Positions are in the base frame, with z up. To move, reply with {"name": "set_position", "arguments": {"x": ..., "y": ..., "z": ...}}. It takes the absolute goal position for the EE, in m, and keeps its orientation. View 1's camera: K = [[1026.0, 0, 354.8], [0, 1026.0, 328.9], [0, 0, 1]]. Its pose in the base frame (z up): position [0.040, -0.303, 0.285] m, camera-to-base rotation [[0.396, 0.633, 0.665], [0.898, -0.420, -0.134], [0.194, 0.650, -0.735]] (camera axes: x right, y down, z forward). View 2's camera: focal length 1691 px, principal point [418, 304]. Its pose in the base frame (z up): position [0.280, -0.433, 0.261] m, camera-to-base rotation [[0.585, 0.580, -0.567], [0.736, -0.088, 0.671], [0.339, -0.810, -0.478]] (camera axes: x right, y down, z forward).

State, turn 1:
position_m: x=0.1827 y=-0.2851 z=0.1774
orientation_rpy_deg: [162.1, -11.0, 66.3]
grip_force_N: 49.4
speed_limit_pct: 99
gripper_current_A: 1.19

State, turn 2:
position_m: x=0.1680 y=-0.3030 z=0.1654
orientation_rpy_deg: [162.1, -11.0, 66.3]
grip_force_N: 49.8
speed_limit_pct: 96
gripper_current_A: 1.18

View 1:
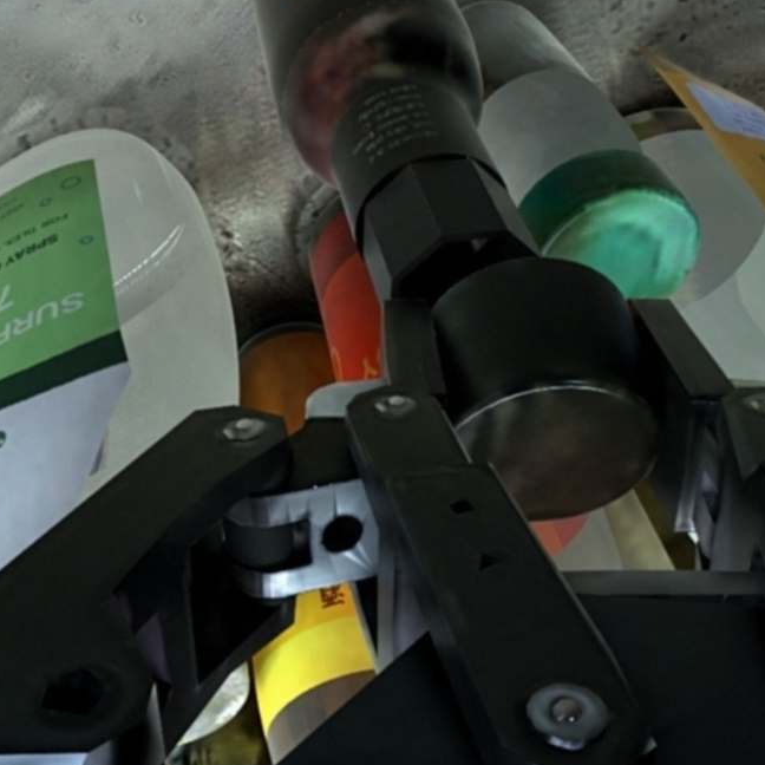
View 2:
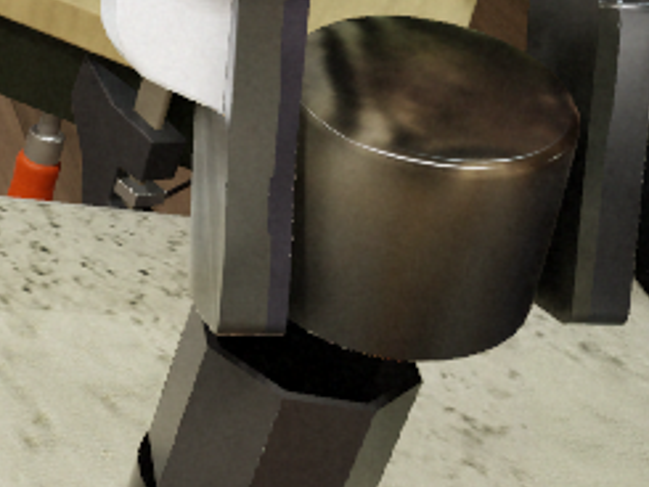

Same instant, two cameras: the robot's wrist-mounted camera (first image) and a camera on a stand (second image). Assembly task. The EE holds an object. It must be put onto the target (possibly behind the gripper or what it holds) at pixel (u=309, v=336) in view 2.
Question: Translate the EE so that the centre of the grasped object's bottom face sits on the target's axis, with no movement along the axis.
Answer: {"name": "set_position", "arguments": {"x": 0.1650, "y": -0.3090, "z": 0.1654}}
